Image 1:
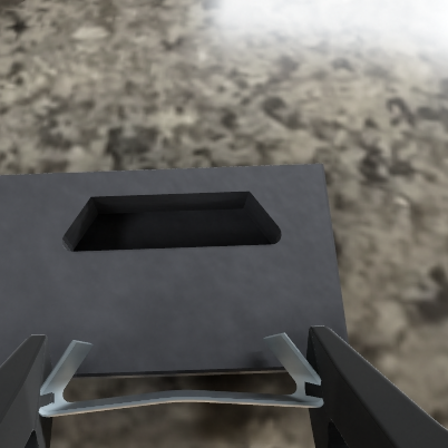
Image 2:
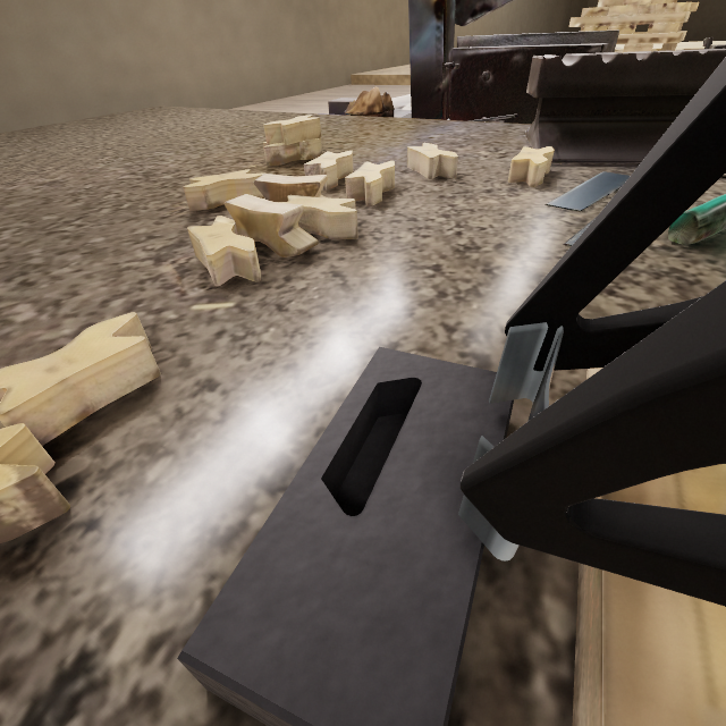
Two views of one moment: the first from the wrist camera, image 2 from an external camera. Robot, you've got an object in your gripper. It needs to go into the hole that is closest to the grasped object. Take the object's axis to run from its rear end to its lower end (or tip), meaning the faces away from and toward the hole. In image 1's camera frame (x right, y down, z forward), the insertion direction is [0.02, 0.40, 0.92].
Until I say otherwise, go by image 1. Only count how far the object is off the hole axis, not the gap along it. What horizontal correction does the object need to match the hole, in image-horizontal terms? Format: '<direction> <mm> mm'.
left 1.4 mm
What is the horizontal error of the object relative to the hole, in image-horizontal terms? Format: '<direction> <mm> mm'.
right 1.4 mm
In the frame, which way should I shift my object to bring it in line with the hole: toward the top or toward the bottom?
top
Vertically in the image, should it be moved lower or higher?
Higher
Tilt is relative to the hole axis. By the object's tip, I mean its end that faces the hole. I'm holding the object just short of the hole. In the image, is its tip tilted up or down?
Up
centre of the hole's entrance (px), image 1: [171, 220]
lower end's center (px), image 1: [179, 370]
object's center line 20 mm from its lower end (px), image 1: [180, 373]
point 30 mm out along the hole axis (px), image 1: [169, 176]
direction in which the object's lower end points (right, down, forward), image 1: [0.01, 0.35, 0.94]
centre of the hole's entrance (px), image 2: [374, 431]
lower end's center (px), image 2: [500, 458]
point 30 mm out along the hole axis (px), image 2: [370, 333]
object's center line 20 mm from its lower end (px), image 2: [522, 394]
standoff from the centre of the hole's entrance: 2.7 mm
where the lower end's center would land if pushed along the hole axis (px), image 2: [498, 466]
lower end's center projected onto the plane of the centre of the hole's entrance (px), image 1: [178, 371]
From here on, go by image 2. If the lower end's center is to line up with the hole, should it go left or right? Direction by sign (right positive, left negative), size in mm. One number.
-30.2
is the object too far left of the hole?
no
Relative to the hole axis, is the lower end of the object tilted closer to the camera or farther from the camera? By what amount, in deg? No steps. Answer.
0°
